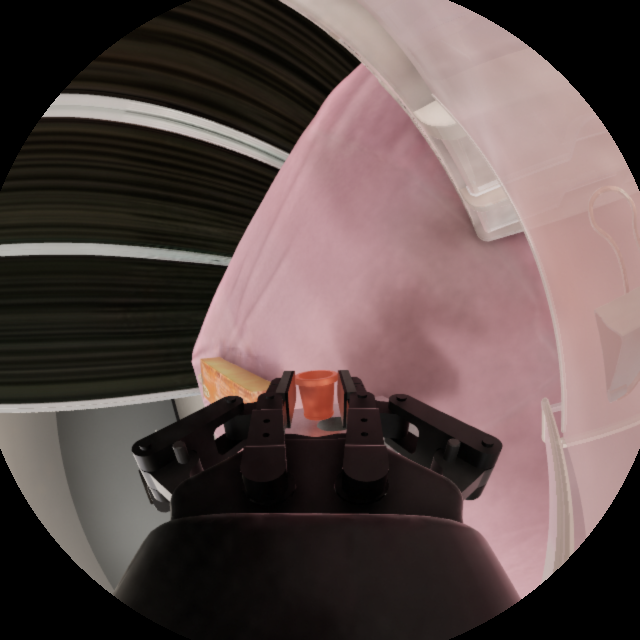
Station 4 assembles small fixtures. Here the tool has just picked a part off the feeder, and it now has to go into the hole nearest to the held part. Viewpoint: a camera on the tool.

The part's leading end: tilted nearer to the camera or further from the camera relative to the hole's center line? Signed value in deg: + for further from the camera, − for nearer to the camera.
3
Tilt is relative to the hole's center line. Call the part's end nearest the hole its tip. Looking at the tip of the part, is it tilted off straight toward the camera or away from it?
Away
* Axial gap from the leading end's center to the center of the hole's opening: 6.3 mm
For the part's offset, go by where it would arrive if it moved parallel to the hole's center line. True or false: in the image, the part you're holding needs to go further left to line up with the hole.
False
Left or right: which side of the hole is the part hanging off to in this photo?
left
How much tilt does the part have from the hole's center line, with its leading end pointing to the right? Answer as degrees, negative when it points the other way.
-1
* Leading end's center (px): (318, 414)
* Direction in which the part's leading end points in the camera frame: [0.07, 1.00, 0.00]
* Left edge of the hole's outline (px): (316, 425)
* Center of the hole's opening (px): (336, 423)
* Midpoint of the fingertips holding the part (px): (316, 388)
